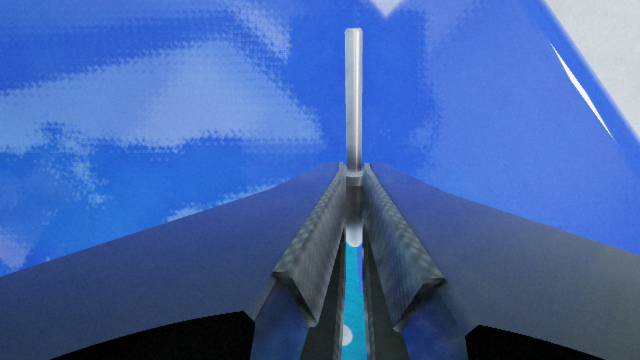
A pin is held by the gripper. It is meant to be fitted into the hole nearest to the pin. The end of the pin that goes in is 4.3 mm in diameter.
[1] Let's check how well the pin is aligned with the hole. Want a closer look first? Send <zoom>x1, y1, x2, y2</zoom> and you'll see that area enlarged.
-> <zoom>270, 30, 600, 360</zoom>
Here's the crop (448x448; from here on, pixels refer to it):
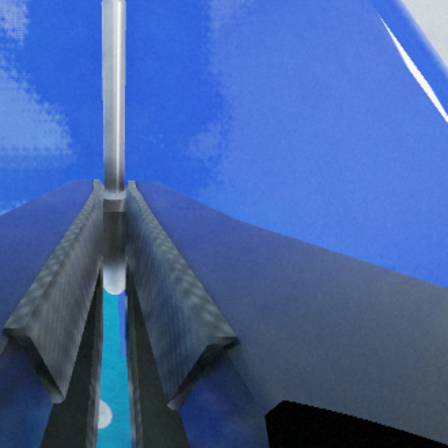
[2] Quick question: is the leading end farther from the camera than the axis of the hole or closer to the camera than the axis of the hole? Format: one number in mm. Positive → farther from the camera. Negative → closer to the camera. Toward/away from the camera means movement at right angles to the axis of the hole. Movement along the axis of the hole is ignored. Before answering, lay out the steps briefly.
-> Leading end at (114, 290), hole at (94, 413)
Gap along the axis ≈ 36.4 mm
Pushed straight in, it lands at (89, 426)
Its miss has a component of 13.7 px closer to the camera
Scale that way ≈ 3.93 px/mm
Offset = 13.7 / 3.93 = 3.5 mm
=> -3.5
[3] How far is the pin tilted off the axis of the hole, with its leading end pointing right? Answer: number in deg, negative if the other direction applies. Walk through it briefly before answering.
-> Leading end at (114, 290)
30 mm back along its center line: (114, 127)
If it were straight, that would be at (144, 130)
The difference has a component of 30.4 px left
At about 6.73 px/mm, that's 30.4 / 6.73 = 4.5 mm
Its tail end leans asin(4.5 / 30) = 9° that way, so its leading end points right
=> 9
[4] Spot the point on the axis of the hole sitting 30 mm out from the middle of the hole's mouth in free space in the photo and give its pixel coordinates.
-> (114, 306)
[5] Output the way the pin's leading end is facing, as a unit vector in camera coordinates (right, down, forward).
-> [0.05, 0.90, 0.44]
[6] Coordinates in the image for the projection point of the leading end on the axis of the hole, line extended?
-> (119, 279)
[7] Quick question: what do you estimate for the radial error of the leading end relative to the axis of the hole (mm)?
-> 3.5
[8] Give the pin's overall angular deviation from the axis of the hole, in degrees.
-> 9
